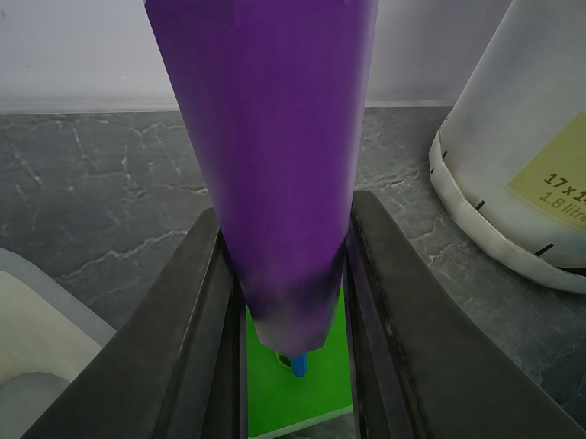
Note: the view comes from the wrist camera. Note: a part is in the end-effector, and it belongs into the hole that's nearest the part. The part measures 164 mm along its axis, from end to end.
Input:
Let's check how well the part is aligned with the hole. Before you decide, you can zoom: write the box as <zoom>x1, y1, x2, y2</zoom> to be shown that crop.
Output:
<zoom>240, 309, 370, 439</zoom>
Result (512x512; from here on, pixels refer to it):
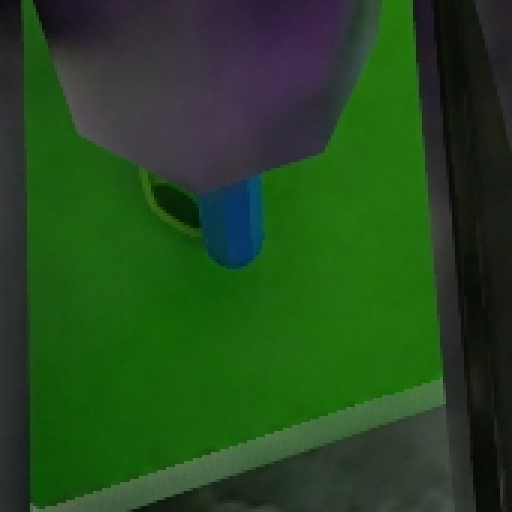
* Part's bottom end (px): [234, 245]
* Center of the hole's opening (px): [200, 170]
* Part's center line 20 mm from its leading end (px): [226, 173]
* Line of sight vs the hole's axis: 20°
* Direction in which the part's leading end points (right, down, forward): [0.04, 0.60, 0.80]
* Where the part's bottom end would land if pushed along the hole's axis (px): [229, 250]
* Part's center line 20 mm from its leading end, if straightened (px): [291, 176]
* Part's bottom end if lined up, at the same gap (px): [204, 164]
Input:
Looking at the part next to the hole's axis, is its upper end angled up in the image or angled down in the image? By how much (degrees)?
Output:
0°
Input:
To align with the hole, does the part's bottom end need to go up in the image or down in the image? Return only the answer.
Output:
Up
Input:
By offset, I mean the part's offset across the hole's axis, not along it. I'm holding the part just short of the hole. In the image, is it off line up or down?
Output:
down
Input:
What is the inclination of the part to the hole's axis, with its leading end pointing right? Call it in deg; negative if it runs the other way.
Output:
14
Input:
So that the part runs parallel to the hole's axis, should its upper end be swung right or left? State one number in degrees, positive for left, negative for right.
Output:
-14
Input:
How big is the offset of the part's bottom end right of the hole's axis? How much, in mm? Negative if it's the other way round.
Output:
3
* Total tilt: 14°
